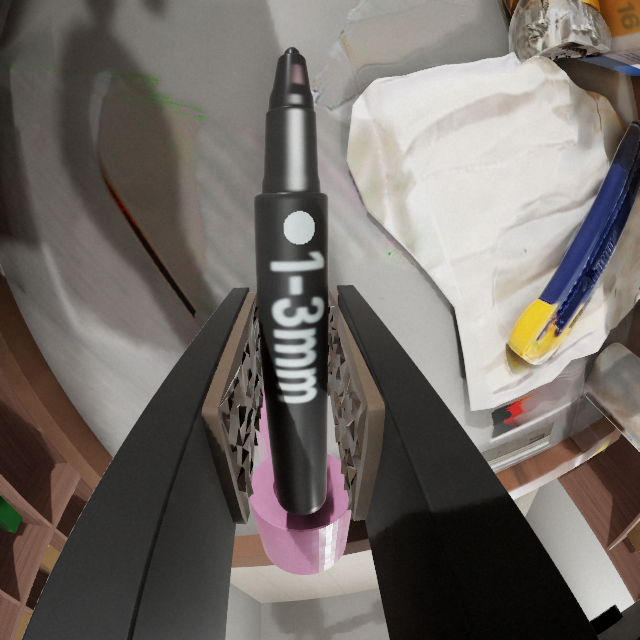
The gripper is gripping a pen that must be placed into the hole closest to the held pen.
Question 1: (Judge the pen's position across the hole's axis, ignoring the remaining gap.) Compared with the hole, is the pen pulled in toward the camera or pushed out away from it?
Pulled in
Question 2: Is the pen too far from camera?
No
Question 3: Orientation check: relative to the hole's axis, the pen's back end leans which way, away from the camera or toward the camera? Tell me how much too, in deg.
away, 6°
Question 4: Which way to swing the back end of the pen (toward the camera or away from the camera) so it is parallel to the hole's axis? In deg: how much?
toward, 6°
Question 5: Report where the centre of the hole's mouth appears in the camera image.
(301, 485)
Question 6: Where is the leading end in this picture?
(301, 498)
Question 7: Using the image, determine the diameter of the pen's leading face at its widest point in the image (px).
48 px
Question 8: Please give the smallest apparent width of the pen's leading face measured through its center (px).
35 px
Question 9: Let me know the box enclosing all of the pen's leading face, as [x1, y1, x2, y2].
[277, 482, 325, 517]
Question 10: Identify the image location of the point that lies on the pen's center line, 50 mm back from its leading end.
(294, 360)
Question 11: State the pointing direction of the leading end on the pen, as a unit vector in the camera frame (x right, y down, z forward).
[0.00, 0.95, 0.31]
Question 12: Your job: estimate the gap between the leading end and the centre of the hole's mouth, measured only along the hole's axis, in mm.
2.6 mm
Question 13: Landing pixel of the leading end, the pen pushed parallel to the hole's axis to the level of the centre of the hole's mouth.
(301, 503)
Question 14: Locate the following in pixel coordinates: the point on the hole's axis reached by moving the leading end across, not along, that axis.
(300, 481)
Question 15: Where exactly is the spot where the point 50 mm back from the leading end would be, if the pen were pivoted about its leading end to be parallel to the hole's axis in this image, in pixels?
(295, 372)
